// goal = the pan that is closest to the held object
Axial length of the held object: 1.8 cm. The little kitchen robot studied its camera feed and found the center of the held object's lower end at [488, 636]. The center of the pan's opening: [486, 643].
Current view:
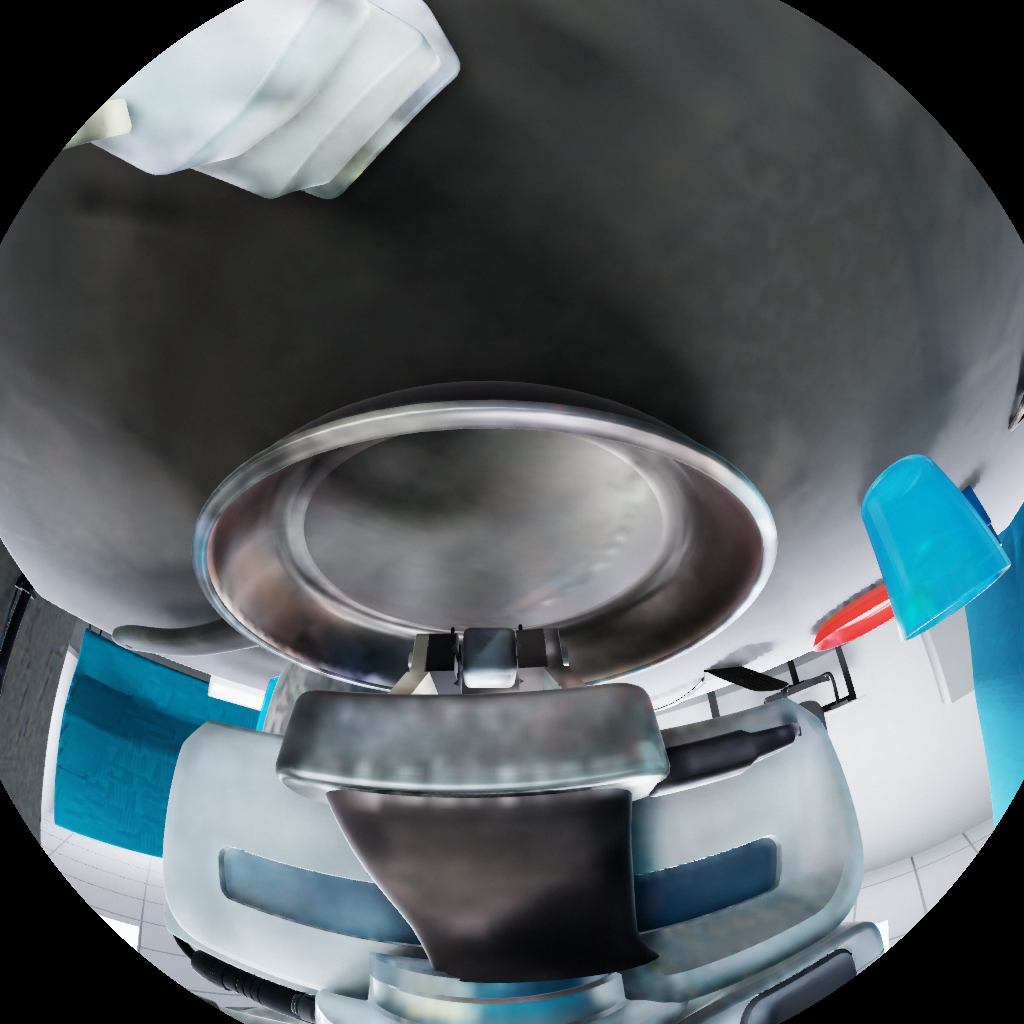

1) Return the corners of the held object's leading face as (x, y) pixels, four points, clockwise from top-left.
[463, 624], [514, 624], [511, 646], [465, 646]
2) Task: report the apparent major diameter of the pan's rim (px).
558
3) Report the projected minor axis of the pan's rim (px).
266
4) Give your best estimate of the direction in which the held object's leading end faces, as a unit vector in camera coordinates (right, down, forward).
[-0.05, -0.68, 0.73]
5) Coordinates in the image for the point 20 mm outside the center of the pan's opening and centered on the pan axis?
[488, 689]
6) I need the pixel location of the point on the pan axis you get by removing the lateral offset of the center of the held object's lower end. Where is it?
[486, 652]
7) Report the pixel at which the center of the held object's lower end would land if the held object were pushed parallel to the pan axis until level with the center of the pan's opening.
[488, 626]
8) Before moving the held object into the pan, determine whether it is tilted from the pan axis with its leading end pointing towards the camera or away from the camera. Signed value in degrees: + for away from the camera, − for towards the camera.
9
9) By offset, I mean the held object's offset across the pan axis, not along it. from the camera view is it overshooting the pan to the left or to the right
to the right
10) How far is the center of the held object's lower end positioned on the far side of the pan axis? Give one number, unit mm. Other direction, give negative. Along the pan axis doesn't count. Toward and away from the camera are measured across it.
-19.1
